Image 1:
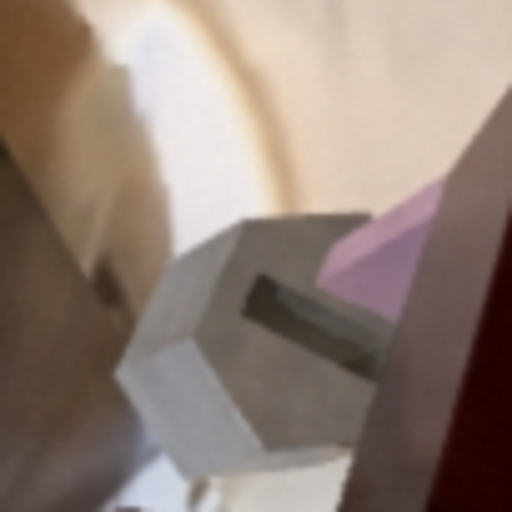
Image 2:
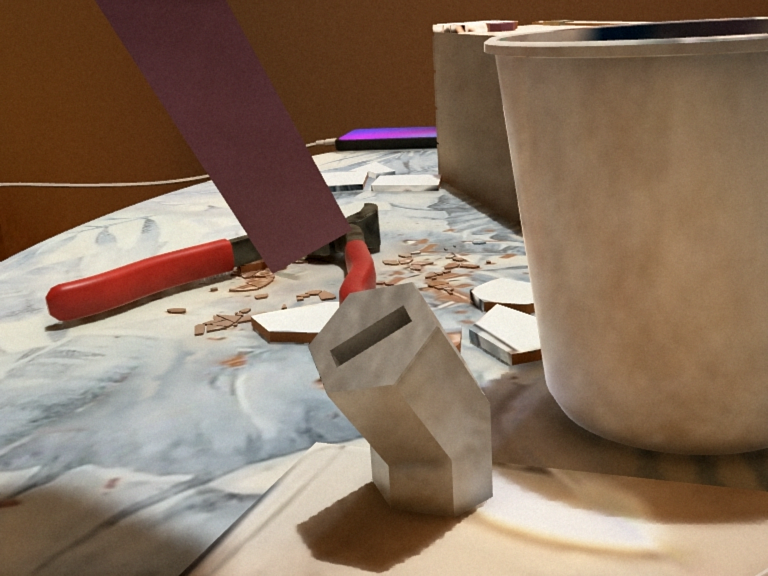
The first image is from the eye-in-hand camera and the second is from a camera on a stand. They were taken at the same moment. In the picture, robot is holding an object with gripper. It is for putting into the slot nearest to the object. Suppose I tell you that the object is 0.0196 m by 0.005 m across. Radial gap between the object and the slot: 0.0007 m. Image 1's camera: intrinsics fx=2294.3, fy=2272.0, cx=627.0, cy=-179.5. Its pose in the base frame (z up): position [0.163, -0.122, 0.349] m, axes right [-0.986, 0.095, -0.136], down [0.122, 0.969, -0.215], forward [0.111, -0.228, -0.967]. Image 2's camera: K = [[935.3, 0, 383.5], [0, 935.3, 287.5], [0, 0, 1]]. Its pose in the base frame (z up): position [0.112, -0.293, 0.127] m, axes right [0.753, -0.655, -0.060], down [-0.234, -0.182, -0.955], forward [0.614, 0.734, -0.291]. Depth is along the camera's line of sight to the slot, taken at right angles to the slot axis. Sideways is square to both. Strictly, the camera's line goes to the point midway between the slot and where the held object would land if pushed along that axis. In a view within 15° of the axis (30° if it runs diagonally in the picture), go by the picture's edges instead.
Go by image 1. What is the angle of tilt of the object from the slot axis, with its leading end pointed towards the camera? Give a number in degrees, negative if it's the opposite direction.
-5.3

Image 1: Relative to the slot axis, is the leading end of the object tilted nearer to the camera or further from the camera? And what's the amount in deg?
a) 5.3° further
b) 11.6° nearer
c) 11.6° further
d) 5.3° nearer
a

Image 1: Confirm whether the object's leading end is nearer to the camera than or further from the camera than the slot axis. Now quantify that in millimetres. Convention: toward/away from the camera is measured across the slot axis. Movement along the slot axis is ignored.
Nearer, 2.0 mm

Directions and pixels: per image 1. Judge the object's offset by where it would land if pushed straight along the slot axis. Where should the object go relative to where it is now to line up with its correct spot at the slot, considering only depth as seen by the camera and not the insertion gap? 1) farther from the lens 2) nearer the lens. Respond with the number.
1
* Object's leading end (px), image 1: (397, 300)
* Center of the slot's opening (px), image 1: (319, 328)
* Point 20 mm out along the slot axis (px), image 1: (376, 304)
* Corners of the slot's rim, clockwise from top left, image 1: (259, 271), (397, 342), (379, 386), (239, 315)
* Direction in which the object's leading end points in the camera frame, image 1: [-0.38, 0.33, 0.87]
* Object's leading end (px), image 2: (309, 246)
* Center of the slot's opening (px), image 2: (370, 336)
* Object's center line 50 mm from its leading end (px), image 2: (193, 52)
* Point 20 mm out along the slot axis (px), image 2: (331, 284)
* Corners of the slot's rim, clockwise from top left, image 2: (329, 350), (403, 305), (412, 321), (336, 367)
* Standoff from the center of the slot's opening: 30.8 mm
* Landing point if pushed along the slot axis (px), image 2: (371, 329)
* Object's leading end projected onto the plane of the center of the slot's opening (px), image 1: (307, 338)
